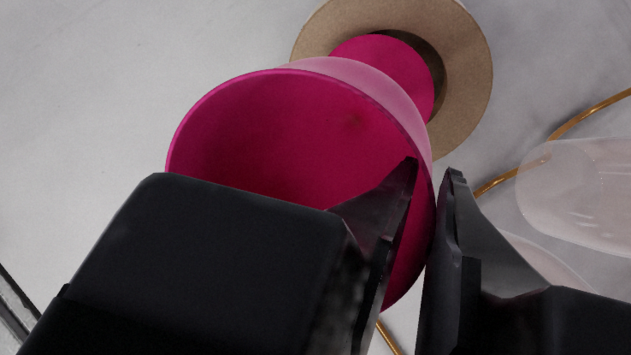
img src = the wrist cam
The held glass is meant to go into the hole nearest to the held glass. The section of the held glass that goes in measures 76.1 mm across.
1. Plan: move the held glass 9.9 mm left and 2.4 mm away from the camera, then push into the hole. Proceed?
No. That move goes the wrong way. Tilt the held glass's back end 8° right and 12° away from the camera, pivoting on its leading end. Shift the held glass 9.9 mm right and 2.4 mm away from the camera. Then push it straight in.

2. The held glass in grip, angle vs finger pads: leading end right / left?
Left
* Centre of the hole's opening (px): (388, 86)
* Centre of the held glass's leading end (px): (373, 94)
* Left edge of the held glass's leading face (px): (316, 94)
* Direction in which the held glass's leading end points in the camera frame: [0.21, -0.28, 0.94]
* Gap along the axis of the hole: 18.4 mm
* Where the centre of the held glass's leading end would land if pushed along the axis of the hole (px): (373, 83)
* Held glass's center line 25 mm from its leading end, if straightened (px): (373, 111)
